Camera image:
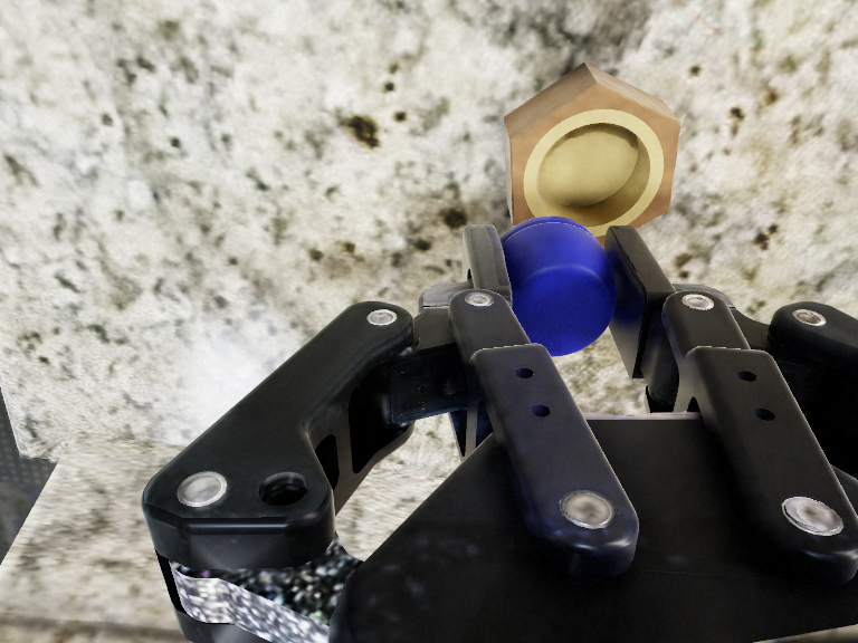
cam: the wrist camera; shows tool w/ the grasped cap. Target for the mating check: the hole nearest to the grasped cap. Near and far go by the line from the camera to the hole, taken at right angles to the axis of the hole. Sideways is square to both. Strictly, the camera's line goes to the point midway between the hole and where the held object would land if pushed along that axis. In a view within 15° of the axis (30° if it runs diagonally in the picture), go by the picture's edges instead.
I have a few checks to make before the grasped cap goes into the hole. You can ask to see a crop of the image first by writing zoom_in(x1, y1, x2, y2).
zoom_in(280, 60, 730, 510)
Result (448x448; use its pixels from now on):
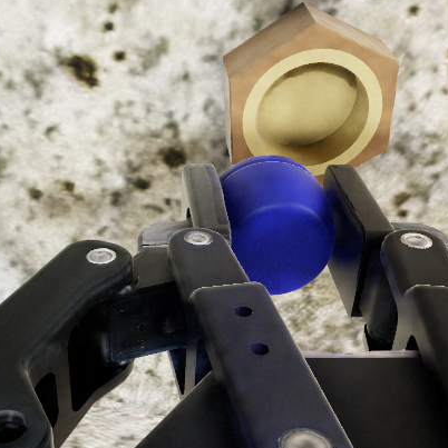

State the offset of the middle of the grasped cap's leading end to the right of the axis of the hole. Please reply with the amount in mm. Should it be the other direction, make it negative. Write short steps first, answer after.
Leading end at [262, 205], hole at [311, 117]
Gap along the axis ≈ 30.8 mm
Pushed straight in, it lands at [247, 149]
Its miss has a component of 71.6 px to the left
Scale that way ≈ 3.48 px/mm
Offset = 71.6 / 3.48 = 20.6 mm
So: -20.6

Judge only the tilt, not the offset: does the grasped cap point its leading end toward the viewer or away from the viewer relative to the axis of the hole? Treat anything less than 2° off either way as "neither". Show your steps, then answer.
Leading end at [262, 205]
20 mm back along its center line: [275, 245]
If it were straight, that would be at [274, 250]
The difference has a component of 4.9 px toward the viewer
At about 3.29 px/mm, that's 4.9 / 3.29 = 1.5 mm
Its back end leans asin(1.5 / 20) = 4° that way, so its leading end points away from the viewer
So: away

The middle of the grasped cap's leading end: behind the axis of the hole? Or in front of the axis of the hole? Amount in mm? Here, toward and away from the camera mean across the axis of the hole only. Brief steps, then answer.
Leading end at [262, 205], hole at [311, 117]
Gap along the axis ≈ 30.8 mm
Pushed straight in, it lands at [247, 149]
Its miss has a component of 6.5 px away from the viewer
Scale that way ≈ 2.96 px/mm
Offset = 6.5 / 2.96 = 2.2 mm
So: behind, 2.2 mm
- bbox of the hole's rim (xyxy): [255, 62, 368, 166]
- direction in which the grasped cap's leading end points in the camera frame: [-0.01, -0.55, 0.84]
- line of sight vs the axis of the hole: 29°
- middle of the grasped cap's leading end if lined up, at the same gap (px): [336, 170]
